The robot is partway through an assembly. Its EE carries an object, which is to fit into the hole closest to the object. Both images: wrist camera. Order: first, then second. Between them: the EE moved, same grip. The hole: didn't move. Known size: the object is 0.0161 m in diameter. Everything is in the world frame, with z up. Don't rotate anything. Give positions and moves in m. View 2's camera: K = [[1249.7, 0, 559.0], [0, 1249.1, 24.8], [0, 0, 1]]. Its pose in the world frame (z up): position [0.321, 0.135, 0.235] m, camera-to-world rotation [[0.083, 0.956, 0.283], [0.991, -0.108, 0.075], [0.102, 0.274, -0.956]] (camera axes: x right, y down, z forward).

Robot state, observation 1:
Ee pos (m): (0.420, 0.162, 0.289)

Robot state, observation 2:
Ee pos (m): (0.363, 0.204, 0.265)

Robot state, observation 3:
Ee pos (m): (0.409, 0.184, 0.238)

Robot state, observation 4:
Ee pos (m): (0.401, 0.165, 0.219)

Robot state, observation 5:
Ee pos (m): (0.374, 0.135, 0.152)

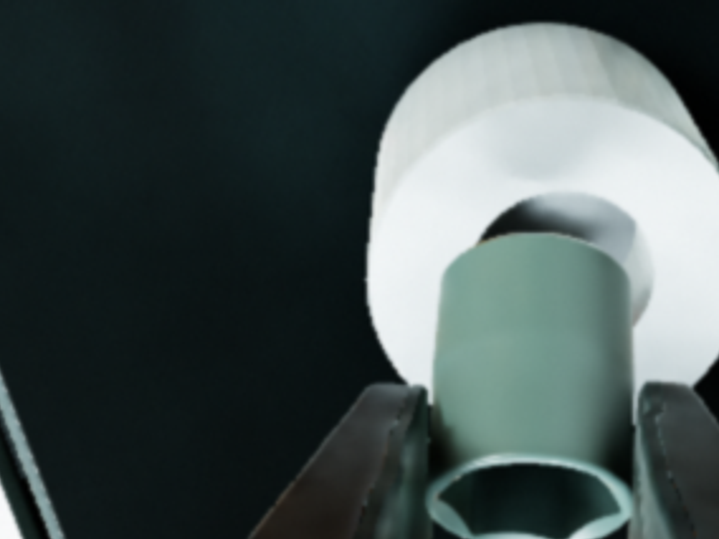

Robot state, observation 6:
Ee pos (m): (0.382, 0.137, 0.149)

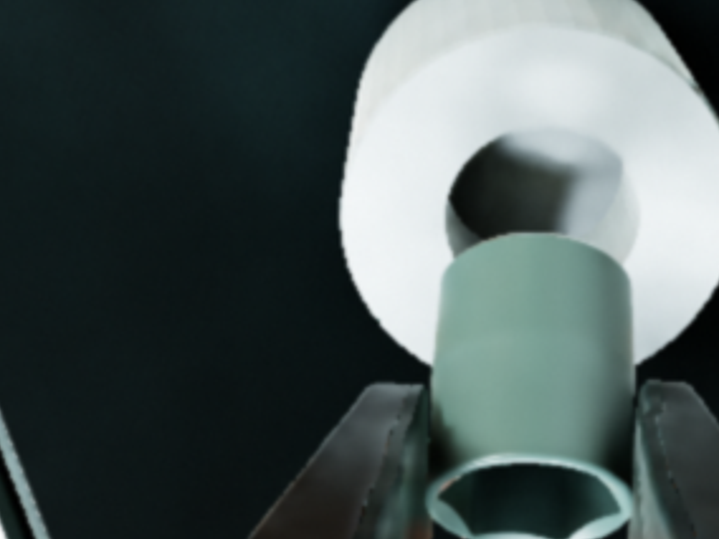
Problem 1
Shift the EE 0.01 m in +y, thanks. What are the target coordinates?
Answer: (0.382, 0.147, 0.149)

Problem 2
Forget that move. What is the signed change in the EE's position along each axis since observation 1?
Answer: (-0.038, -0.025, -0.140)

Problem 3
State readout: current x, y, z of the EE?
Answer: (0.382, 0.137, 0.149)
